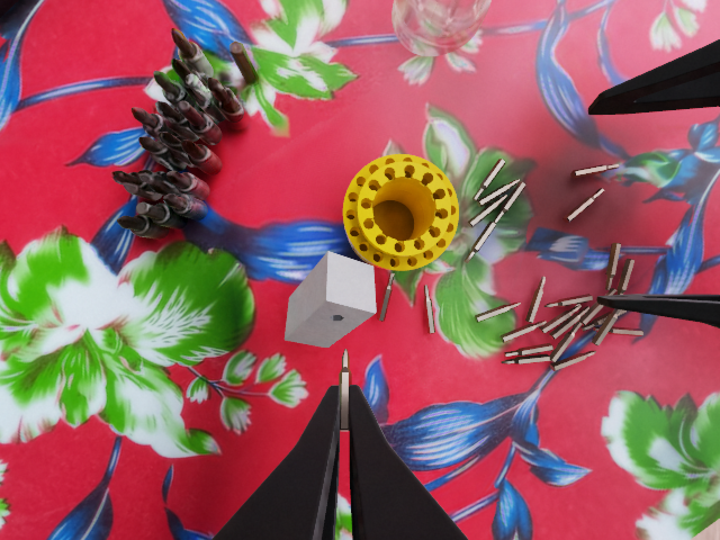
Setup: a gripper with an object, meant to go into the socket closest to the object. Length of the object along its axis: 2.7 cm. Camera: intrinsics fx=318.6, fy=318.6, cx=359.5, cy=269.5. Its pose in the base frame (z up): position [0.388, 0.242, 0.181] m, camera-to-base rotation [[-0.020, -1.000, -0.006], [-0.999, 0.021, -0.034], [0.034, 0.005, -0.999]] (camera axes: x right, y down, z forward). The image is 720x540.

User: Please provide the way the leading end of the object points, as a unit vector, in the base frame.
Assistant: [0.83, -0.03, -0.55]
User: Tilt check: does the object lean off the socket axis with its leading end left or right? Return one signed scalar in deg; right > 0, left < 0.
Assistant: 1
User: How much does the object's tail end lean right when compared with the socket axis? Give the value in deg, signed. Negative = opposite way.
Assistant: -1
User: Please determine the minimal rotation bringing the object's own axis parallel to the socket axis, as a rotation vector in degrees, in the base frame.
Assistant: [1, 1, 1]
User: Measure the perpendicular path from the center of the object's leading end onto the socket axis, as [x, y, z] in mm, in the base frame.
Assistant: [0.2, 3.6, 0.3]
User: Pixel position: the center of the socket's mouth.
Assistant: x=336, y=318
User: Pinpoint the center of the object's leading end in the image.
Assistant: x=345, y=349
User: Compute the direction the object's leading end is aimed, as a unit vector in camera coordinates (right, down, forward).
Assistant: [-0.01, -0.84, 0.55]
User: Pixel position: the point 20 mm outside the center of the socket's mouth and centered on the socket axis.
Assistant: x=335, y=369
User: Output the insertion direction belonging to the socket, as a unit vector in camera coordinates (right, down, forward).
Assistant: [-0.03, -0.82, 0.56]
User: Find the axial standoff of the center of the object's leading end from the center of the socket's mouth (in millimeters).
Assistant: 12.5 mm
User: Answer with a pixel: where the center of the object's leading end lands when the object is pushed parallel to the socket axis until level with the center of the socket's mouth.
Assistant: x=345, y=318
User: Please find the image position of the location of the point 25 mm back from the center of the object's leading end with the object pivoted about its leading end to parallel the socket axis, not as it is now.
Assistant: x=345, y=423
